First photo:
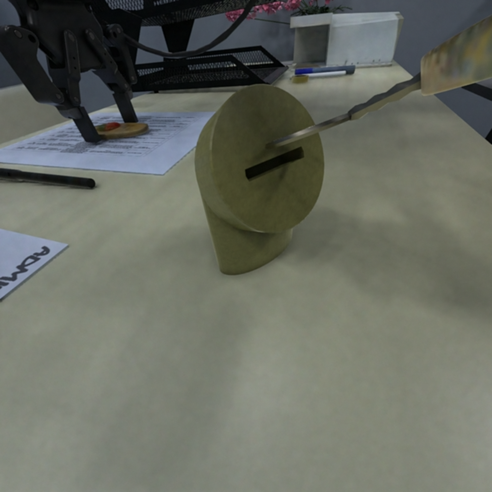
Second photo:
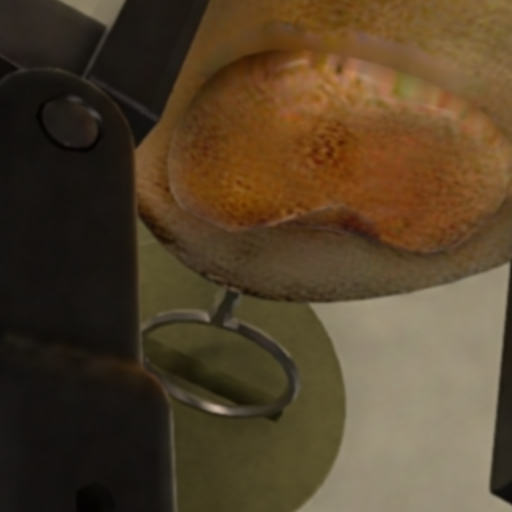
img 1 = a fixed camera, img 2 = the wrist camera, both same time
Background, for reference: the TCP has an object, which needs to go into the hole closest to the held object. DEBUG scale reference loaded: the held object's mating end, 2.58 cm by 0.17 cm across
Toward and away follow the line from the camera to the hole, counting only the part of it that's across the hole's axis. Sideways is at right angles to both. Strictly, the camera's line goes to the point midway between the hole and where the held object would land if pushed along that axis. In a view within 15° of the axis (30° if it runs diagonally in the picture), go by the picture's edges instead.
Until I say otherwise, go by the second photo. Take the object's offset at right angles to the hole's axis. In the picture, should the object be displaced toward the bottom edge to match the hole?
No
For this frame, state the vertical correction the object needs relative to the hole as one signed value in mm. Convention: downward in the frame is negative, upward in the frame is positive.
+5.2 mm
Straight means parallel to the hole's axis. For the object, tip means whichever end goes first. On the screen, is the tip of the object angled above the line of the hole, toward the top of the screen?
No
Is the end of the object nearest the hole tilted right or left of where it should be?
left
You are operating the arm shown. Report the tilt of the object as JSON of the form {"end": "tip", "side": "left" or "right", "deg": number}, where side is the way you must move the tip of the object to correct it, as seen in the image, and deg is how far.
{"end": "tip", "side": "right", "deg": 3}
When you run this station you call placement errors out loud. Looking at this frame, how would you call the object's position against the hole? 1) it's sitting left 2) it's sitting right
1
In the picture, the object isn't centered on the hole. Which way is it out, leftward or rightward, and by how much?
Leftward, 4.4 mm
